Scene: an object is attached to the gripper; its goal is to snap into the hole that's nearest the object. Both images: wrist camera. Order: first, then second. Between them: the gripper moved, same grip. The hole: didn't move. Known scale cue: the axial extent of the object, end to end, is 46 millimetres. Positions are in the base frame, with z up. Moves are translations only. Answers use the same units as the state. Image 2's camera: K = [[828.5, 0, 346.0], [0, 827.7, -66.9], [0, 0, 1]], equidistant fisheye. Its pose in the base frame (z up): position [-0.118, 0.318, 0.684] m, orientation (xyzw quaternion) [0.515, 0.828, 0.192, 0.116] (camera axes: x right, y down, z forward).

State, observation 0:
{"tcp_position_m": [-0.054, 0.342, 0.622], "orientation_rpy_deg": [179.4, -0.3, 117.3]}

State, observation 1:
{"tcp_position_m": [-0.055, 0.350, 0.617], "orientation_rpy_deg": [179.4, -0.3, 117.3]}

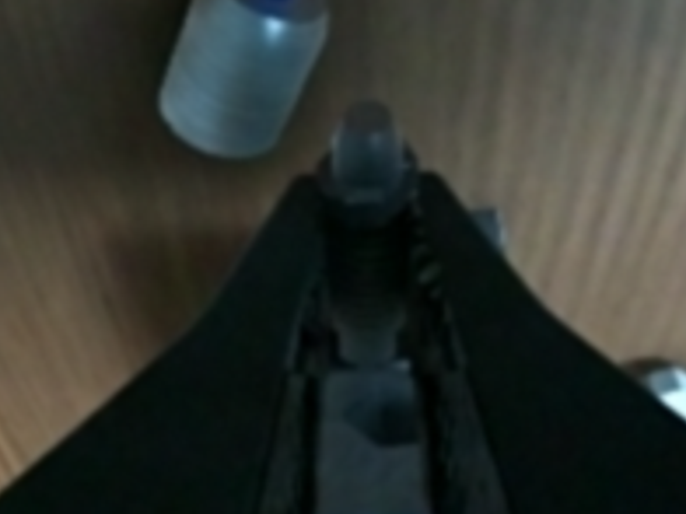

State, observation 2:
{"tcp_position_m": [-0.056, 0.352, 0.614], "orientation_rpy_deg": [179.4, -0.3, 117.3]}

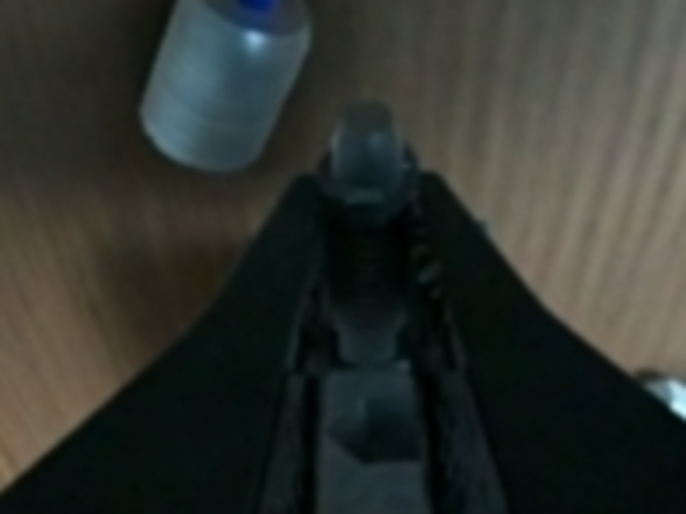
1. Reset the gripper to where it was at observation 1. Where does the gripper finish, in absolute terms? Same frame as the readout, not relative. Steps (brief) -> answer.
Now at [-0.056, 0.352, 0.614]
Move by [0.001, -0.002, 0.003]
x: -0.056 + 0.001 = -0.055
y: 0.352 - 0.002 = 0.350
z: 0.614 + 0.003 = 0.617
=> [-0.055, 0.350, 0.617]
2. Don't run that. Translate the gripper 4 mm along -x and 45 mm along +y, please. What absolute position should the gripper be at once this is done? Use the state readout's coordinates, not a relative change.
[-0.060, 0.397, 0.614]
